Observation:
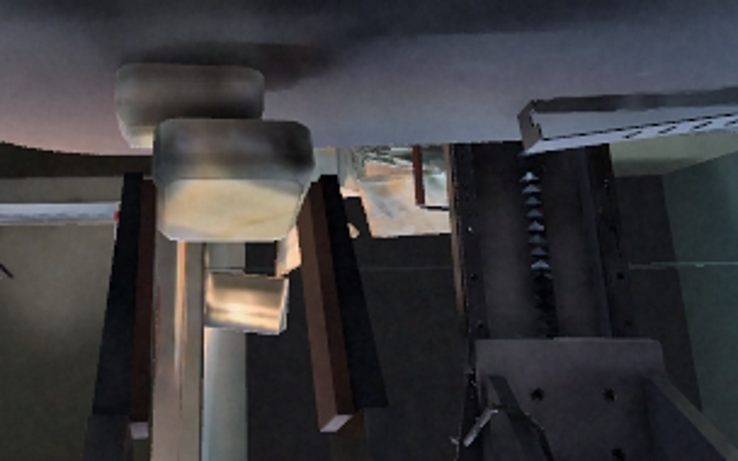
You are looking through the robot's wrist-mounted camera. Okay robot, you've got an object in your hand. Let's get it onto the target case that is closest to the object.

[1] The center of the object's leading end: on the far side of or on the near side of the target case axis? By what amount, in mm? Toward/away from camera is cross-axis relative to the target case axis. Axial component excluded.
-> Can't tell exactly from this view: probably between 18 mm to the near side and 6 mm to the near side. I'd look again from closer, or from another side.

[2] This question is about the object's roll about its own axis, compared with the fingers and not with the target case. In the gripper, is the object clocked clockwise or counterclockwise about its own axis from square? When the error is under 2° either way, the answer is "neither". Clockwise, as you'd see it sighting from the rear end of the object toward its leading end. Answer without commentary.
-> neither

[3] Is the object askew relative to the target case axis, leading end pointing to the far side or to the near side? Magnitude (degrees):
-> Far side, 22°

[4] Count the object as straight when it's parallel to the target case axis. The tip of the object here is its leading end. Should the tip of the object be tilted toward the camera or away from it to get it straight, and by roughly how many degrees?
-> Toward the camera, 22°

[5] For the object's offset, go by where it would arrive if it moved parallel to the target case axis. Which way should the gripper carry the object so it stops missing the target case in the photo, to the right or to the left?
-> It should carry it to the left.

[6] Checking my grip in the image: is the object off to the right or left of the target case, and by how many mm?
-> Right, 10 mm

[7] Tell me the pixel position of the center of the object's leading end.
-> (228, 160)

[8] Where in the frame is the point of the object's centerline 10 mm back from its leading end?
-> (230, 199)

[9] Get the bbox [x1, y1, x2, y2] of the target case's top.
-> [121, 122, 257, 151]

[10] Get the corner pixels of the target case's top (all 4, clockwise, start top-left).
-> (121, 122), (257, 126), (240, 151), (127, 149)

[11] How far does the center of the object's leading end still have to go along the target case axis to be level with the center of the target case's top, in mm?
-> 7 mm

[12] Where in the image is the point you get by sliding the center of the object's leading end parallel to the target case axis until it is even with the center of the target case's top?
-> (228, 131)
